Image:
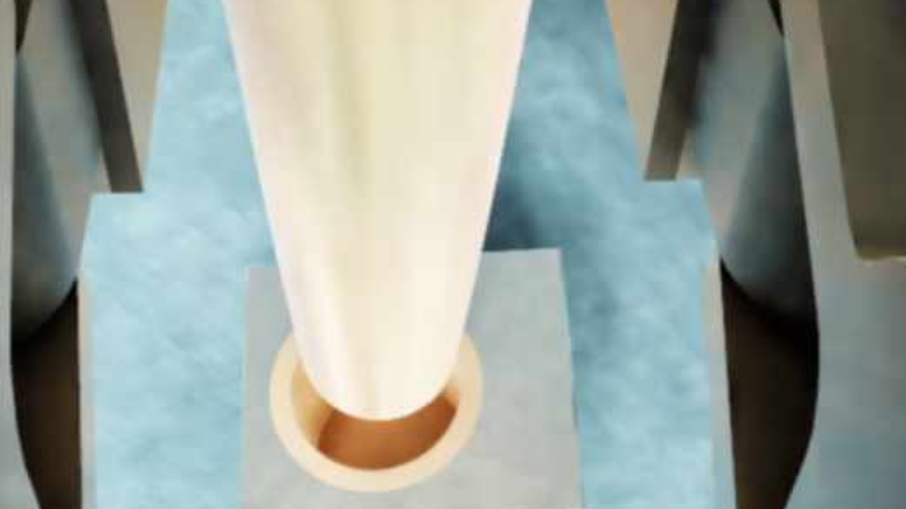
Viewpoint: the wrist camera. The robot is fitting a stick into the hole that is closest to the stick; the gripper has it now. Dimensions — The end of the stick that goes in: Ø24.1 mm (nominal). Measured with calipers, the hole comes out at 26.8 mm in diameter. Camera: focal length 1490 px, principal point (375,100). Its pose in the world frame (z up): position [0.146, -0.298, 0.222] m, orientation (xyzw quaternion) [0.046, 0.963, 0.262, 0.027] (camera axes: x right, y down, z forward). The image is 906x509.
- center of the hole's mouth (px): (375,387)
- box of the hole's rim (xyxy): [290, 308, 461, 470]
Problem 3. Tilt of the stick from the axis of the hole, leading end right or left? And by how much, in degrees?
left, 4°
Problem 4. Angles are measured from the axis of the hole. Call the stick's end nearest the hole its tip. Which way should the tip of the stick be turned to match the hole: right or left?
Right
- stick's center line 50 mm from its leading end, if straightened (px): (335,174)
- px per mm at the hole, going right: 6.4
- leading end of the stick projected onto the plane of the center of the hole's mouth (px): (389,383)
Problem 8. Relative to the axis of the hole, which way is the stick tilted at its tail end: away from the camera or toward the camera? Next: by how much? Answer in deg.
toward, 10°
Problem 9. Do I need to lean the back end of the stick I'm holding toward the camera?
No.
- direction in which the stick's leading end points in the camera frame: [0.00, 0.41, 0.91]
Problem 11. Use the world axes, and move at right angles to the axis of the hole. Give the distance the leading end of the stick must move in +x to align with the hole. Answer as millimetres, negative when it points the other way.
2.2
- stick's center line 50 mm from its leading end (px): (378,230)
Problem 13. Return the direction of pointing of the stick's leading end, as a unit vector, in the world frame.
[0.10, 0.81, -0.57]
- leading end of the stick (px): (378,343)
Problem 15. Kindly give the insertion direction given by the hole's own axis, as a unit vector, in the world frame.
[0.00, 0.89, -0.45]
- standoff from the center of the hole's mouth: 15.5 mm
